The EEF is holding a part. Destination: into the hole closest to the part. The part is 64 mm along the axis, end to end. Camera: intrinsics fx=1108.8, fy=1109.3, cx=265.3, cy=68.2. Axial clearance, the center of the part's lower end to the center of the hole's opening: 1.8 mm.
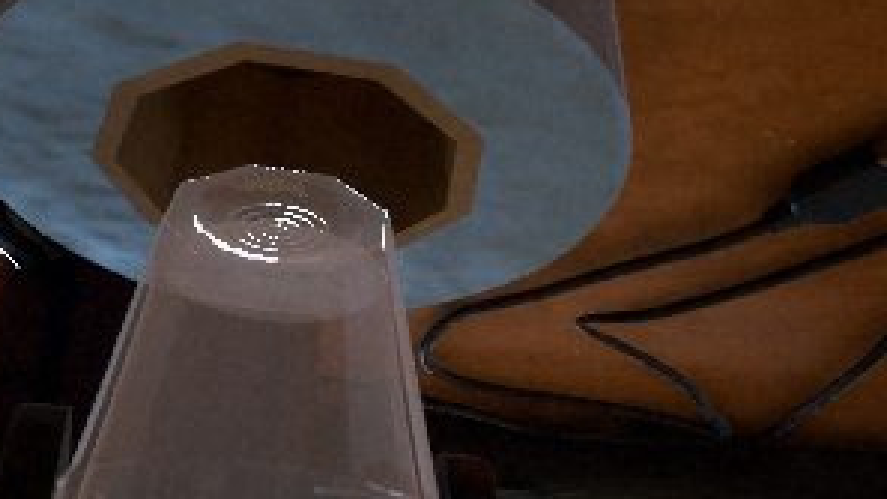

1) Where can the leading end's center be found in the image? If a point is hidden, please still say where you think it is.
(277, 222)
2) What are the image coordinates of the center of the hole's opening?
(285, 168)
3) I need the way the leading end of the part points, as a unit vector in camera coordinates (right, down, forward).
[0.09, -0.81, 0.58]
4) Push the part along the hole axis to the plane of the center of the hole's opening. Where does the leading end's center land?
(278, 211)
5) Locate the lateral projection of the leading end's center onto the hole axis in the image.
(284, 179)
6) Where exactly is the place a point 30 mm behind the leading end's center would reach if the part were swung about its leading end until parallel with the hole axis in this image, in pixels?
(257, 424)
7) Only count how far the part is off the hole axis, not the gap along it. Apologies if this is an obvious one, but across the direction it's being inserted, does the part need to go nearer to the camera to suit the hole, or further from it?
nearer
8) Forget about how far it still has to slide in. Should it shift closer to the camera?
Yes
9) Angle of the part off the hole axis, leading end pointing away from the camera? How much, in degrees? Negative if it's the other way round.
-2.1
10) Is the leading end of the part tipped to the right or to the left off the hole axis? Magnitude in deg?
left, 0.4 degrees
